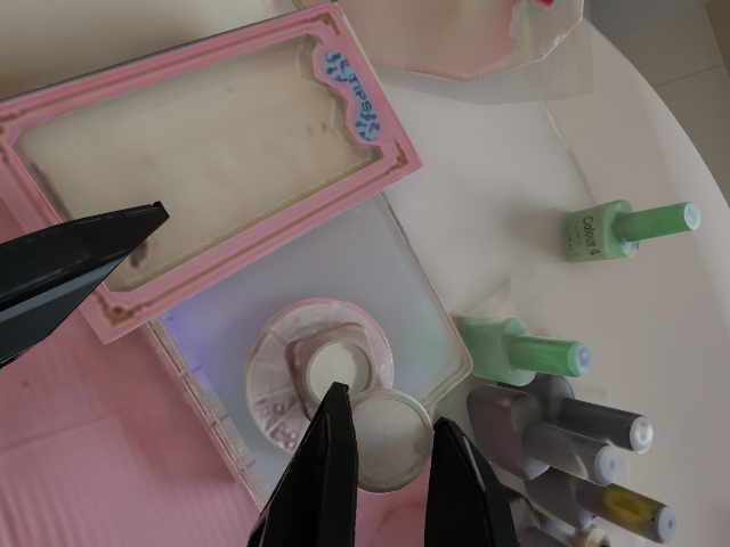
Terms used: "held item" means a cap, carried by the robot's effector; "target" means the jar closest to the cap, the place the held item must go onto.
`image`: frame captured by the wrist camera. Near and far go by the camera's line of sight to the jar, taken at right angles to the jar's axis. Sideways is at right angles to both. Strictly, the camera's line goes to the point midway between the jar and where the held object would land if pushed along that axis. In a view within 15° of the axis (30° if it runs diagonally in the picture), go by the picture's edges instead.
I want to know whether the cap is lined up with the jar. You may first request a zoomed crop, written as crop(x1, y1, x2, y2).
crop(230, 270, 500, 540)
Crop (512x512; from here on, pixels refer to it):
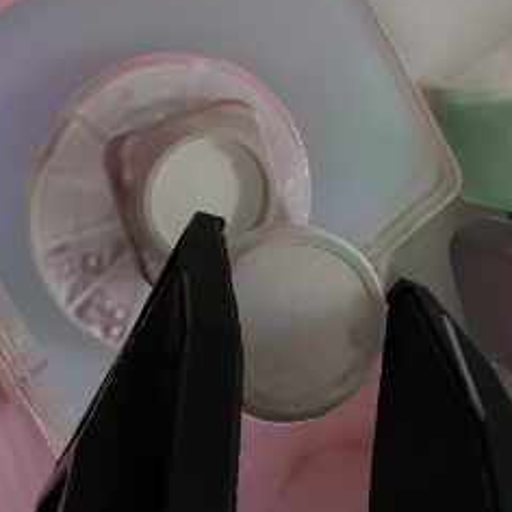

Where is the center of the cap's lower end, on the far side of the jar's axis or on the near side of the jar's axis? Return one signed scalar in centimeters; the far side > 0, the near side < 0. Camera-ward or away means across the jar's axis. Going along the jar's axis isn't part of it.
1.33

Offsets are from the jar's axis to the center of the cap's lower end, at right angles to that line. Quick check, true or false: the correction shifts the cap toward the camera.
True

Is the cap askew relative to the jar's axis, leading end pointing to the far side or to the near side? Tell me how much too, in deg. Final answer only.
far side, 7°

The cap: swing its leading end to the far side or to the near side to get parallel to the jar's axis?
near side
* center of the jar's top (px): (212, 196)
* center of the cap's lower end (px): (283, 315)
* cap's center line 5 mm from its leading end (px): (293, 325)
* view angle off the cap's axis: 24°
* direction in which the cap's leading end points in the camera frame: [-0.27, 0.08, 0.96]
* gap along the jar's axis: 1.76 cm
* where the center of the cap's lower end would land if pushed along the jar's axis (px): (241, 289)
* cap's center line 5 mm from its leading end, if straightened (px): (297, 324)
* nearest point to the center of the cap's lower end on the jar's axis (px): (251, 211)
